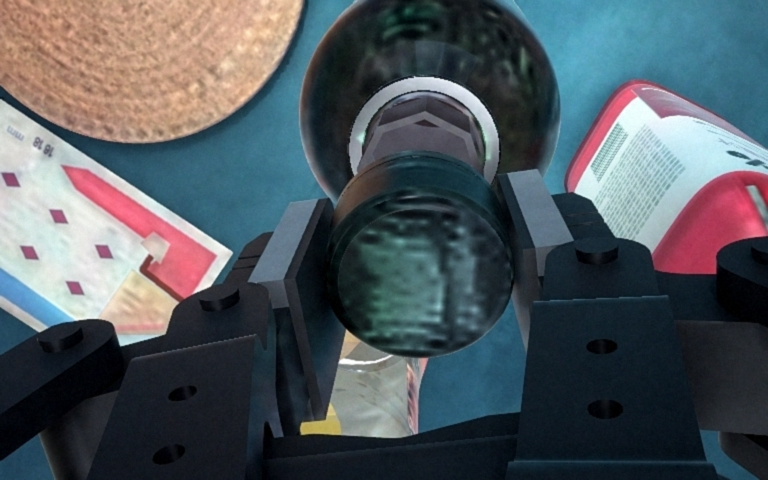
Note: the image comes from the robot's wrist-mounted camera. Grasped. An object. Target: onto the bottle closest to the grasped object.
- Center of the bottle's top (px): [420, 174]
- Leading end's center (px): [417, 230]
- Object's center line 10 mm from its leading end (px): [418, 256]
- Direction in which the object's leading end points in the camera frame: [0.03, -0.43, 0.90]
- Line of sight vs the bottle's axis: 16°
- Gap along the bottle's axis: 17.9 mm
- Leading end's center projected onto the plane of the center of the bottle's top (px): [421, 198]
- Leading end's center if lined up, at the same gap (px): [416, 204]
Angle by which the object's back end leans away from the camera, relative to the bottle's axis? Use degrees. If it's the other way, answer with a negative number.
4
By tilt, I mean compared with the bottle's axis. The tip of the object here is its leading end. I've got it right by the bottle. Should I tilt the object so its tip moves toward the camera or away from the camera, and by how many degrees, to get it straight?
Tip away from the camera, 4°
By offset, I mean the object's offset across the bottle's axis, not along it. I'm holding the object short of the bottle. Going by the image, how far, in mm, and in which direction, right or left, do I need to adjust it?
0.9 mm, left
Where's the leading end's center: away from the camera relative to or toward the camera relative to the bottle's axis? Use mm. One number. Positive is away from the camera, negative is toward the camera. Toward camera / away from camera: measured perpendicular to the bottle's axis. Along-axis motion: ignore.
4.6
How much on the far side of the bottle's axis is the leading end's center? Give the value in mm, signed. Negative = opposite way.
4.6
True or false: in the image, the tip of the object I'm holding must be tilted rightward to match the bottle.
True
